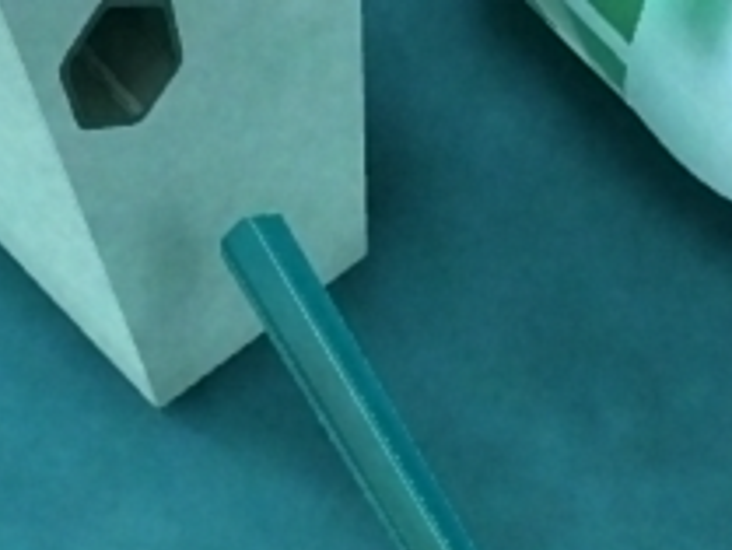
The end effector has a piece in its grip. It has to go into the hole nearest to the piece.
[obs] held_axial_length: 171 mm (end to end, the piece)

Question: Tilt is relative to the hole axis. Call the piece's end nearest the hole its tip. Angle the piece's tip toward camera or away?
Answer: away
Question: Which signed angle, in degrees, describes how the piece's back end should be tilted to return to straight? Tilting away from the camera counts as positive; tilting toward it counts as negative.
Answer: -6°
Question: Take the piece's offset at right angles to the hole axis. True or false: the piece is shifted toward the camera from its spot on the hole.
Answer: False
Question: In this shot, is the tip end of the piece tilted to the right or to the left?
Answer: It's tilted to the right.
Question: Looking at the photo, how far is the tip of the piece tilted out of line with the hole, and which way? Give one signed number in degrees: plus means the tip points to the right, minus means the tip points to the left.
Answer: 13°
